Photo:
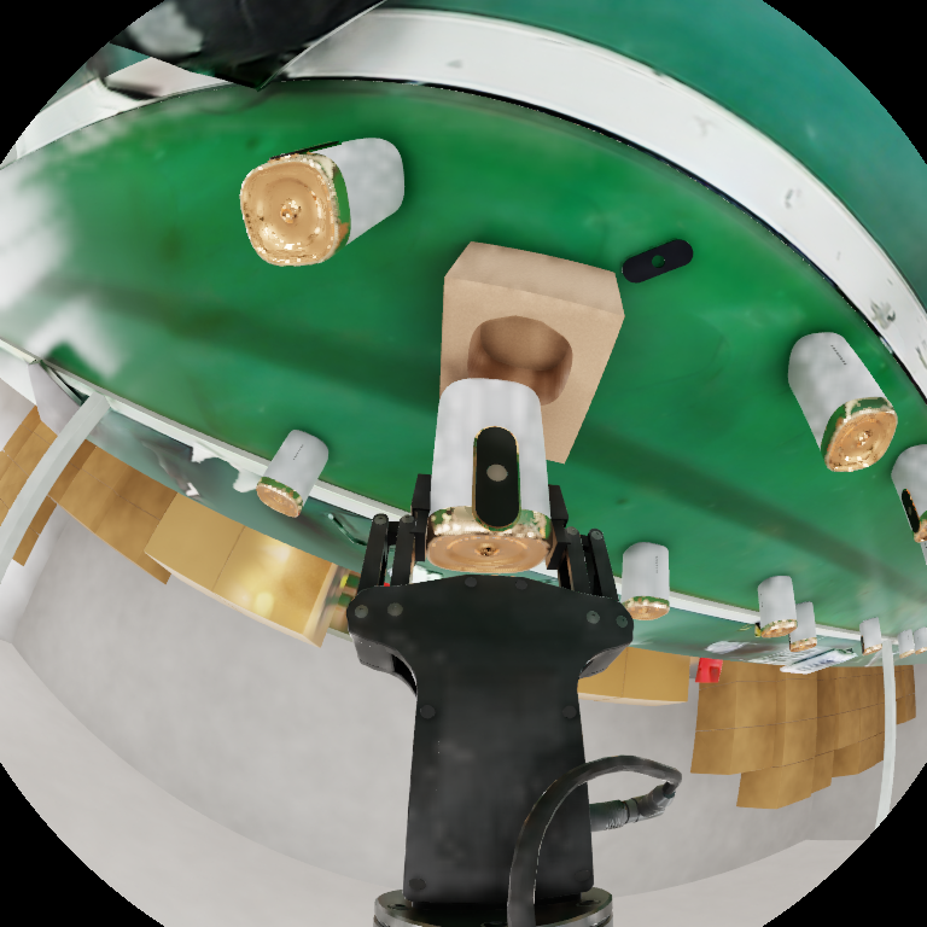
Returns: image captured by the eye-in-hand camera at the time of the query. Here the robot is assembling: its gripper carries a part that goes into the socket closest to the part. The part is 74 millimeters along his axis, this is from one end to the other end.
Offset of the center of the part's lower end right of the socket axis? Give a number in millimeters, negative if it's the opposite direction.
-9

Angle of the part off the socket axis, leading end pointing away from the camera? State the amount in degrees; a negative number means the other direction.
-4

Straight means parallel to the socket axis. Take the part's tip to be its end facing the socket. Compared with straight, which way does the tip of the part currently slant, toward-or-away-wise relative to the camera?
Toward the camera

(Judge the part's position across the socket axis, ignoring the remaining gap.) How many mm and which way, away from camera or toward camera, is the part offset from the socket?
18 mm away from the camera.

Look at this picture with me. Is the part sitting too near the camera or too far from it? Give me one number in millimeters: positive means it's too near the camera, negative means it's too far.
-18 mm

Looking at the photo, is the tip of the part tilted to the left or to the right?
To the left.

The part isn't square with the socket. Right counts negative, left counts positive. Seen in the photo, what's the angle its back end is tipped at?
-12°

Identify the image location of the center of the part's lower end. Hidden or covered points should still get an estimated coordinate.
(488, 412)

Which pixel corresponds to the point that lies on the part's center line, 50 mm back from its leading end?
(487, 502)

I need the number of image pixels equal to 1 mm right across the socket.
2.0

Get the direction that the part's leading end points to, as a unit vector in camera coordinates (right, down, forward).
[0.04, -0.84, 0.54]

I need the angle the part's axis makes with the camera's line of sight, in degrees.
50 degrees

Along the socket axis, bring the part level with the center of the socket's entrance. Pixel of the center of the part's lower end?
(495, 387)

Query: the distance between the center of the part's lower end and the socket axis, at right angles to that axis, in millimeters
20 mm
